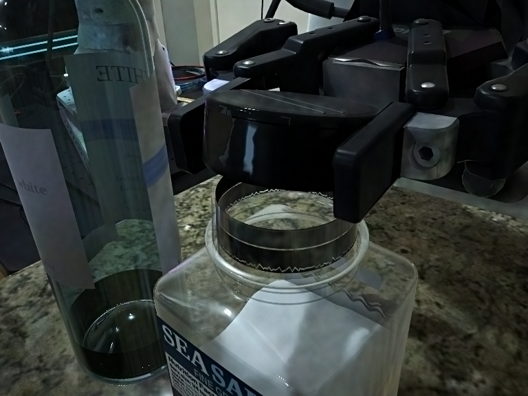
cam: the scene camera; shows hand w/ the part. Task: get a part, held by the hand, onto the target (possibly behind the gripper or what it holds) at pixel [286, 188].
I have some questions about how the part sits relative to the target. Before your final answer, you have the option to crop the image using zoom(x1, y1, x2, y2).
zoom(70, 0, 390, 320)
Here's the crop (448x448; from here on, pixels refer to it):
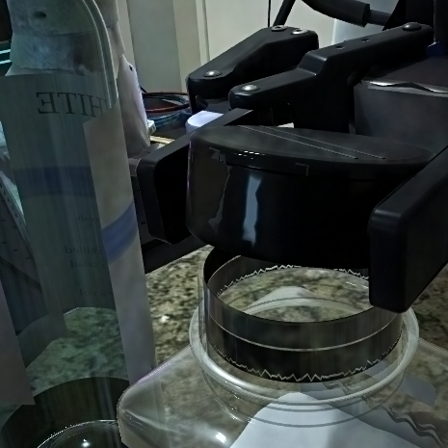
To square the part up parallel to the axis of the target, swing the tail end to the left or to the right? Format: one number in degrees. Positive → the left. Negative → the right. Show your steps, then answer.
Leading end at [305, 232]
20 mm back along its center line: [314, 144]
If it were straight, that would be at [304, 149]
The difference has a component of 10.2 px to the right
At about 4.63 px/mm, that's 10.2 / 4.63 = 2.2 mm
Its tail end leans asin(2.2 / 20) = 6° that way, so its leading end points to the left
Answer: 6
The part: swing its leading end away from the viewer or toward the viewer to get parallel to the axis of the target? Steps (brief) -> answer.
If it were straight, the part would be seen about 62° from end-on
It's seen about 76° from end-on
Its tail end leans 76 - 62 = 14° away from the viewer, so its leading end points toward the viewer
Answer: away
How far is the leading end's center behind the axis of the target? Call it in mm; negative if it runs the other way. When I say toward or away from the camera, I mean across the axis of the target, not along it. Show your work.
Leading end at [305, 232], target at [302, 264]
Gap along the axis ≈ 7.1 mm
Pushed straight on, it lands at [305, 258]
Its miss has a component of 5.3 px away from the viewer
Scale that way ≈ 2.2 px/mm
Offset = 5.3 / 2.2 = 2.4 mm
Answer: 2.4
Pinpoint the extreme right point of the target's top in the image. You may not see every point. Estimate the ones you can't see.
[409, 263]
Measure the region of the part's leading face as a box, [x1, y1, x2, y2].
[185, 204, 425, 269]
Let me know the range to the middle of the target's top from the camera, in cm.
15.8 cm
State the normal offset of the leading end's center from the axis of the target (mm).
2.5
